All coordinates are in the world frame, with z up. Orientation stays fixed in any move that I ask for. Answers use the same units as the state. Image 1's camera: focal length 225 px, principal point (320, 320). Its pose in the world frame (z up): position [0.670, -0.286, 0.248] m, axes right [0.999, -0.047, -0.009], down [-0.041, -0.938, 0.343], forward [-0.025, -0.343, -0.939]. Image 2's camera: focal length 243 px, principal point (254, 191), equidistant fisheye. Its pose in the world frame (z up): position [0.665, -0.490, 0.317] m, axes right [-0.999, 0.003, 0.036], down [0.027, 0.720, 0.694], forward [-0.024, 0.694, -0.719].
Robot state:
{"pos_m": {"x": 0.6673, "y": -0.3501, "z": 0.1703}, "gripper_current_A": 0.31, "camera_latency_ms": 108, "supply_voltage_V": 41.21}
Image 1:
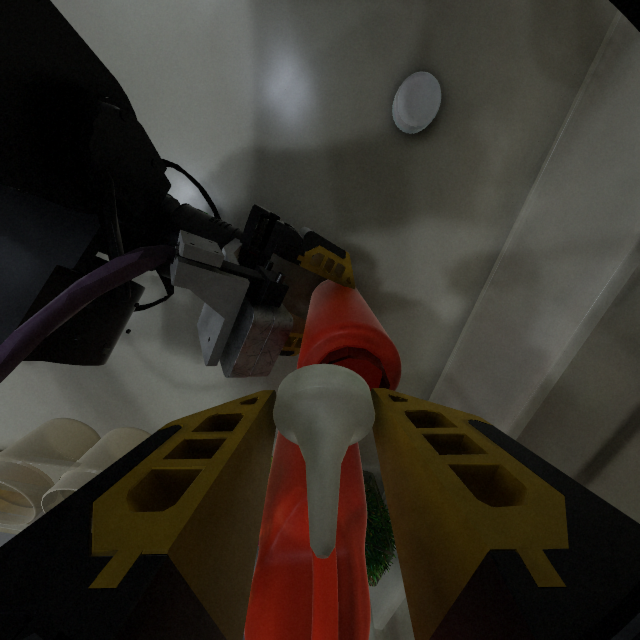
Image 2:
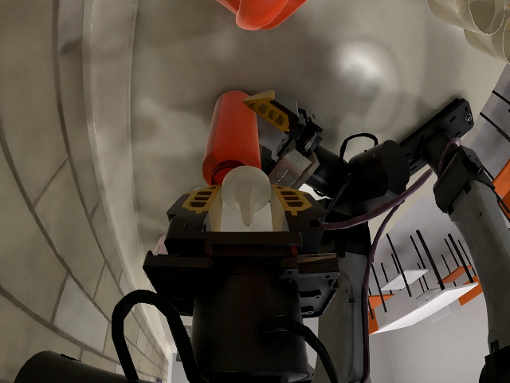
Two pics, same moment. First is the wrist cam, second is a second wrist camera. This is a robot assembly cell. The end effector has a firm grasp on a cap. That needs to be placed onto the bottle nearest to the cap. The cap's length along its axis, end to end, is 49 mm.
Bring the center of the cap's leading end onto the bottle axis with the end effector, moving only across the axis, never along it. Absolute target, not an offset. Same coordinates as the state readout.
{"x": 0.6802, "y": -0.3505, "z": 0.1703}
